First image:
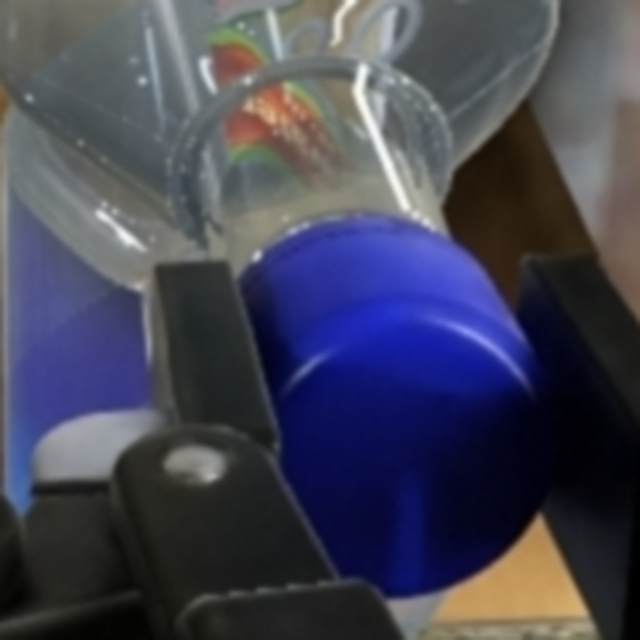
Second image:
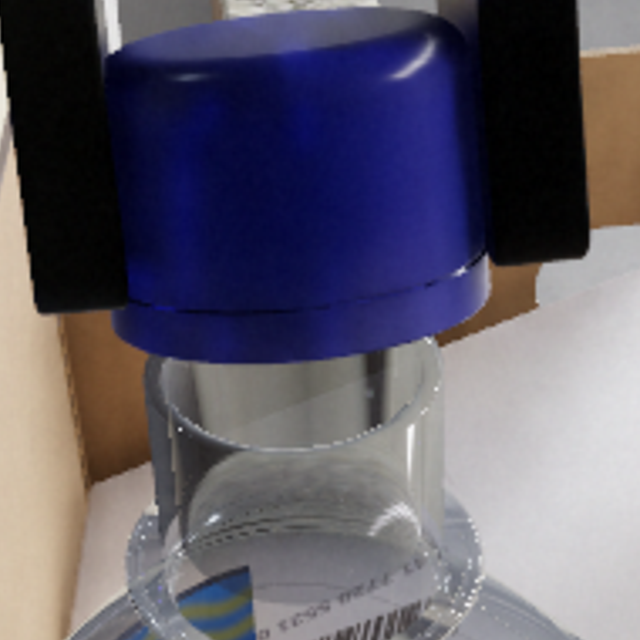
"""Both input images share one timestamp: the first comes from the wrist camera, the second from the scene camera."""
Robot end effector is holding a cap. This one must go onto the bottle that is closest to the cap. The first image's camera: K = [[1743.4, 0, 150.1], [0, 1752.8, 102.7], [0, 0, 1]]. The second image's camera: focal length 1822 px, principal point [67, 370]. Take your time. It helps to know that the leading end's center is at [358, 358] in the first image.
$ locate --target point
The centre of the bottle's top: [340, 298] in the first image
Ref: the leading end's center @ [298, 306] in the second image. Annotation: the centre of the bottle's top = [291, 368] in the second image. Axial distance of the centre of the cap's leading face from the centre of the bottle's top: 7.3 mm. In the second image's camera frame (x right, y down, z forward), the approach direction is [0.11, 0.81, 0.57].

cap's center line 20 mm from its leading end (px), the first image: [396, 454]
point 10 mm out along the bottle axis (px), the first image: [357, 365]
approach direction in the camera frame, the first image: [-0.08, -0.56, 0.82]
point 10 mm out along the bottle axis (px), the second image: [286, 268]
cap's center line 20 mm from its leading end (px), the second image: [276, 61]
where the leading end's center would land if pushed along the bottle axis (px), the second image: [301, 378]
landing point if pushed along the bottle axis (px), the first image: [345, 310]

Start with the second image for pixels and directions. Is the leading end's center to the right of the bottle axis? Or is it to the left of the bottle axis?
right

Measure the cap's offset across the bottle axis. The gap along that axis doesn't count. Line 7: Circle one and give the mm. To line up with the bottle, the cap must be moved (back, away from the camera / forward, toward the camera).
Back, away from the camera, 1.5 mm

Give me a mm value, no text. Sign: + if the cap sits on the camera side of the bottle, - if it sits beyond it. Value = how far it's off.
1.5

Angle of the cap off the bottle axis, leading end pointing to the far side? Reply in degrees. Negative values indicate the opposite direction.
-18

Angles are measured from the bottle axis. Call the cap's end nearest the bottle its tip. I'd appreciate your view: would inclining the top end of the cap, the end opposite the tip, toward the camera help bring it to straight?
Yes

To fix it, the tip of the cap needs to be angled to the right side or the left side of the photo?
It needs to be angled to the left side.
